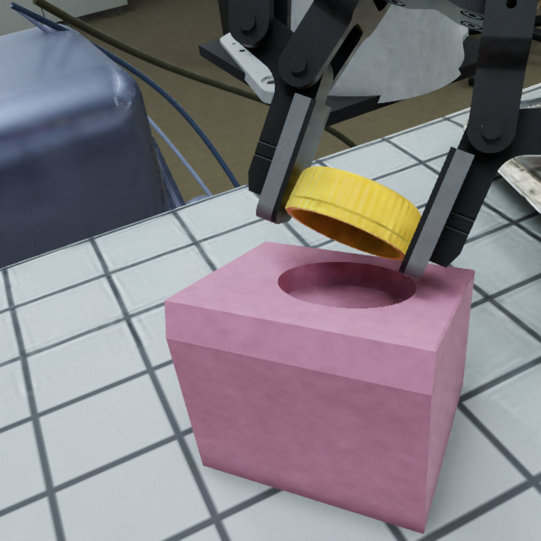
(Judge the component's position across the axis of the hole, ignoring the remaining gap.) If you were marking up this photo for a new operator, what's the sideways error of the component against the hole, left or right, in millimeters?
Left, 1 mm
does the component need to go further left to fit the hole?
no
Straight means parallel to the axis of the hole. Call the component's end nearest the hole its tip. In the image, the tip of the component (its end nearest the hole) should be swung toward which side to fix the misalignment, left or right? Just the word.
right
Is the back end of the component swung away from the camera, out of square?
Yes
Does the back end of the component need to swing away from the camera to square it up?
No
